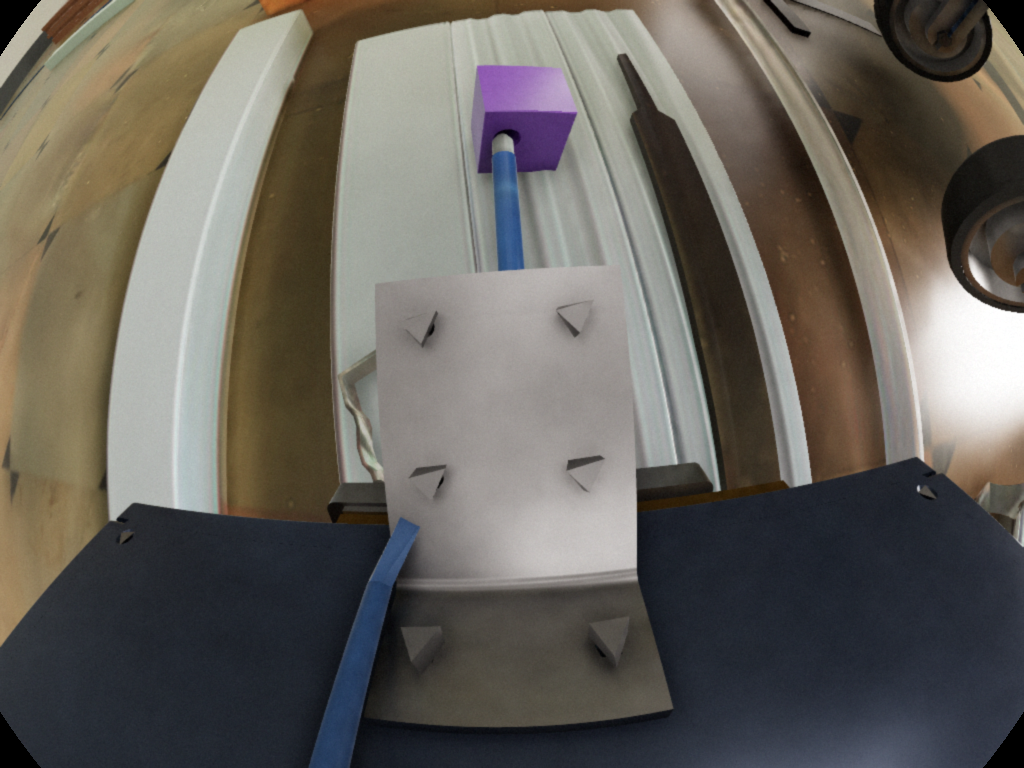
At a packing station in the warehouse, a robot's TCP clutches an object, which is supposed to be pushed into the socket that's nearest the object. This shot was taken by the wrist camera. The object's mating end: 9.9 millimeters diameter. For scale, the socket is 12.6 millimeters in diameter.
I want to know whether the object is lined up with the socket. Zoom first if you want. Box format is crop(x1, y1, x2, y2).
crop(440, 90, 560, 210)
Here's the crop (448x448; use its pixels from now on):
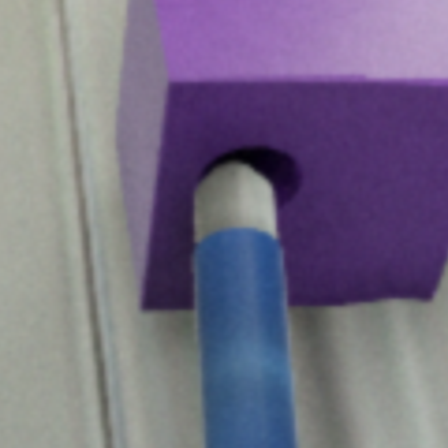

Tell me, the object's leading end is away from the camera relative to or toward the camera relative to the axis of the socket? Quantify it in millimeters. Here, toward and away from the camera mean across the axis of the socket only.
toward, 4.5 mm

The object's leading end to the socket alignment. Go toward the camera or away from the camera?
away

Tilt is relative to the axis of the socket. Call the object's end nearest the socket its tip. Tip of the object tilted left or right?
Right

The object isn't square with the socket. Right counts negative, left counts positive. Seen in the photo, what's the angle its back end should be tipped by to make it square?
-5°

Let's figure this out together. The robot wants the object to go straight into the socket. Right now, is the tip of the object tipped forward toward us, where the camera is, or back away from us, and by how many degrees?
Forward toward us, 3 degrees.

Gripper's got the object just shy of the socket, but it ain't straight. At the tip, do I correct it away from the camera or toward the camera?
Away

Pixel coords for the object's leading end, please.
(232,175)

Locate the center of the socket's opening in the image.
(249,183)

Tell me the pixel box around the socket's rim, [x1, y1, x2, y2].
[195, 146, 303, 217]

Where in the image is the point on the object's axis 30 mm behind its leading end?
(246,383)

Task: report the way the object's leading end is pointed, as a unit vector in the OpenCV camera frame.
[-0.06, -0.99, 0.11]

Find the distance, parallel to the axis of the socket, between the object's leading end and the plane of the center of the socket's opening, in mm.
2.5 mm

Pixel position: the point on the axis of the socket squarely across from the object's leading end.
(252,197)

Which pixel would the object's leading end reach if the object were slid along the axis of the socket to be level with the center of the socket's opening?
(229,161)
